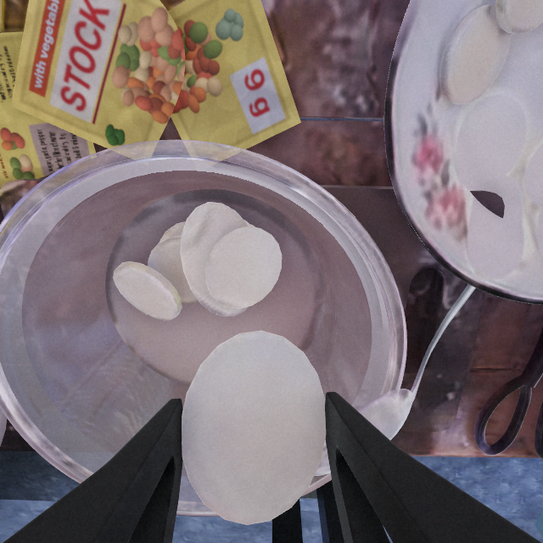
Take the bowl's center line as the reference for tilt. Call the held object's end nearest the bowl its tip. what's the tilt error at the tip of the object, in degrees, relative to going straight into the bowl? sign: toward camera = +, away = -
-26.5°
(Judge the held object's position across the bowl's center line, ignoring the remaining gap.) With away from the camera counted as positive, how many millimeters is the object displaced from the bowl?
-16 mm
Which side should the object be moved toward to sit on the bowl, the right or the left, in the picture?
left
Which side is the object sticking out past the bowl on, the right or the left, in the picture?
right
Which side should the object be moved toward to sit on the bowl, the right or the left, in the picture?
left
